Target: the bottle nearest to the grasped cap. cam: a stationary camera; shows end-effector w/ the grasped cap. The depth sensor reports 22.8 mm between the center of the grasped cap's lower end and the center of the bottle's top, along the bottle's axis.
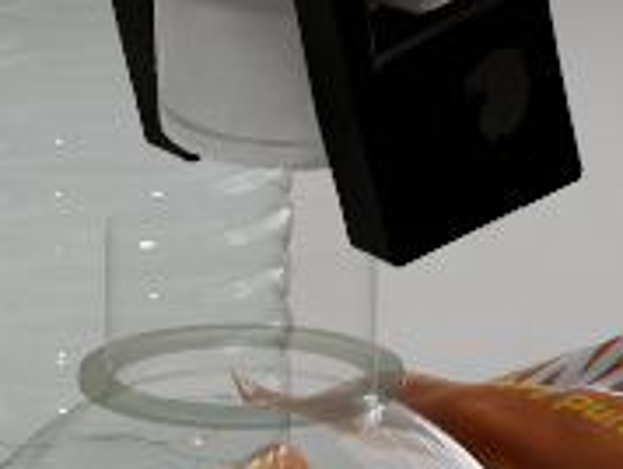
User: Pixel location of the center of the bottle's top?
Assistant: [241, 366]

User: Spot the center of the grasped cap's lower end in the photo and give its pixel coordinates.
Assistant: [317, 109]

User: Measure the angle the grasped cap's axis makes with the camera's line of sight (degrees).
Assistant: 68°

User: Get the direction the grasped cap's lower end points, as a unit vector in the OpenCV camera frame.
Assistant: [0.07, 0.91, 0.41]

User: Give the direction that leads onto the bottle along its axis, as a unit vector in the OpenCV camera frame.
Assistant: [0.00, 0.96, 0.30]

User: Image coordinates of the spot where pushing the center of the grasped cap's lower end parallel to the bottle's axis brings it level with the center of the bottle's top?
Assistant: [315, 352]

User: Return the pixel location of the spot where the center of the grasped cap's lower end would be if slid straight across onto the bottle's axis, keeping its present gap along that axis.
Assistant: [242, 122]

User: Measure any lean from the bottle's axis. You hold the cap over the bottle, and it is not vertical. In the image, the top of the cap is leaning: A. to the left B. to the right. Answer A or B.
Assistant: A

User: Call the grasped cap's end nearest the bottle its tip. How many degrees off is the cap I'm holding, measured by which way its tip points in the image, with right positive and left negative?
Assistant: 4°

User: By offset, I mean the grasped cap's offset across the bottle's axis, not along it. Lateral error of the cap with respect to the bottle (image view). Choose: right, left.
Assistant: Right

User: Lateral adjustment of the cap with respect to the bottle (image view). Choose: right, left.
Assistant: Left

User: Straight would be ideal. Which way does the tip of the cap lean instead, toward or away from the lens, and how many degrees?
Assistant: Away from the lens, 7°

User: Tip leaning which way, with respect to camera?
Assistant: Away from the camera.

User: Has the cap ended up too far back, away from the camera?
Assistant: Yes

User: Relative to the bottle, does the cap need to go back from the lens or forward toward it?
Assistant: Forward toward the lens, 4.6 mm.

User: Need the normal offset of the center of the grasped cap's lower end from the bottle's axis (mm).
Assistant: 8.1 mm
